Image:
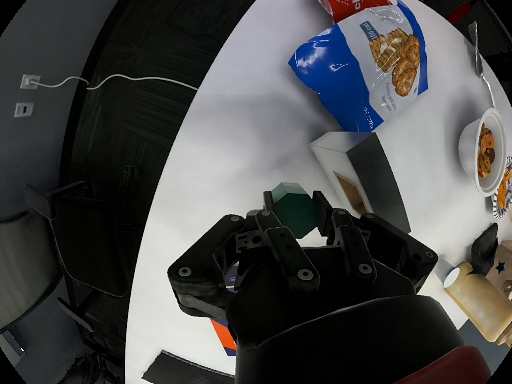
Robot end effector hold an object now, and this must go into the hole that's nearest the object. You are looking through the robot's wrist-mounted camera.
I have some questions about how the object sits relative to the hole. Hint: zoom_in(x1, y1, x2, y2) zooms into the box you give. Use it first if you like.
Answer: zoom_in(260, 60, 480, 280)
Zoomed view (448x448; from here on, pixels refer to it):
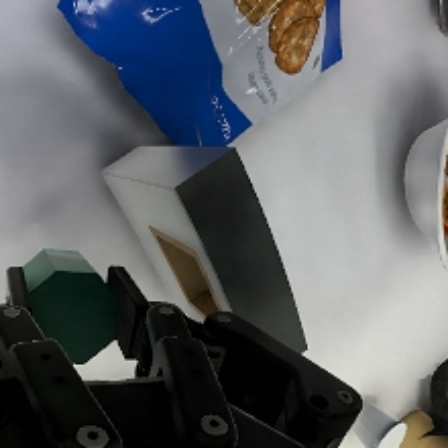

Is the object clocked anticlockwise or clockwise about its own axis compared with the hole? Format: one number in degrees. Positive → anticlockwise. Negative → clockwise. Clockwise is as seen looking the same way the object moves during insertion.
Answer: +1

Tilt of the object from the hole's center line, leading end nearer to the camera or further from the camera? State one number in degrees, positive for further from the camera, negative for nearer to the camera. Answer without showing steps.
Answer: -2

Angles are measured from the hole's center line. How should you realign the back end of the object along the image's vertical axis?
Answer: Tilt it up

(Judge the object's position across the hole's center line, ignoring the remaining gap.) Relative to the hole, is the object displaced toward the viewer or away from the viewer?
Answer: Toward the viewer

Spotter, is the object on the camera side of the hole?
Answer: Yes
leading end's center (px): (97, 274)
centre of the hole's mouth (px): (191, 282)
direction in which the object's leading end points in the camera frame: [0.75, -0.64, -0.17]
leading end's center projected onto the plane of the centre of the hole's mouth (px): (169, 227)
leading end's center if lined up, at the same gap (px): (127, 325)
